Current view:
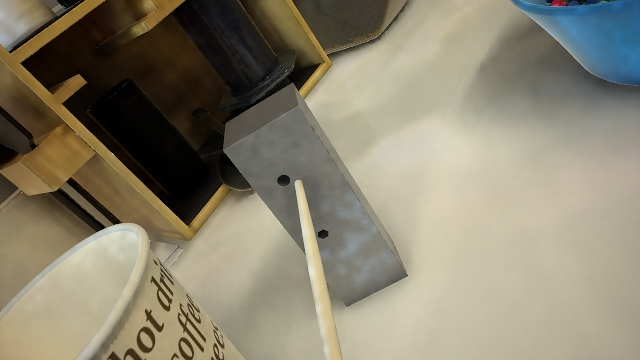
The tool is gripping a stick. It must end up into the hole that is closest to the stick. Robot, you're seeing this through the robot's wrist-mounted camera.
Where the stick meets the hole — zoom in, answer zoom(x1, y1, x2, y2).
zoom(240, 140, 340, 240)
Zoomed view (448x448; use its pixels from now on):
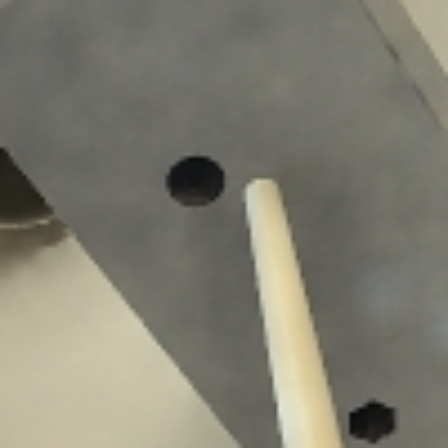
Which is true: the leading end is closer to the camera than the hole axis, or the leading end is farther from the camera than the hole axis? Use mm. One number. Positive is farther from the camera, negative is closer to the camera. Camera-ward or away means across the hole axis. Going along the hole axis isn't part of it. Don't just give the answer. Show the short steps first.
Leading end at [261, 189], hole at [195, 181]
Gap along the axis ≈ 1.4 mm
Pushed straight in, it lands at [260, 182]
Its miss has a component of 10.8 px farther from the camera
Scale that way ≈ 8.87 px/mm
Offset = 10.8 / 8.87 = 1.2 mm
Final answer: 1.2
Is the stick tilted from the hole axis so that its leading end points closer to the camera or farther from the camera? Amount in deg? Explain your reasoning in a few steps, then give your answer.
If it were straight, the stick would be seen about 31° from end-on
It's seen about 39° from end-on
Its back end leans 39 - 31 = 8° farther from the camera, so its leading end points closer to the camera
Final answer: closer, 8 degrees
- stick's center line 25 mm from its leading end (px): [297, 366]
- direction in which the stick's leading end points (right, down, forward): [-0.16, -0.61, 0.77]
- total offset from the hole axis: 6.2 mm
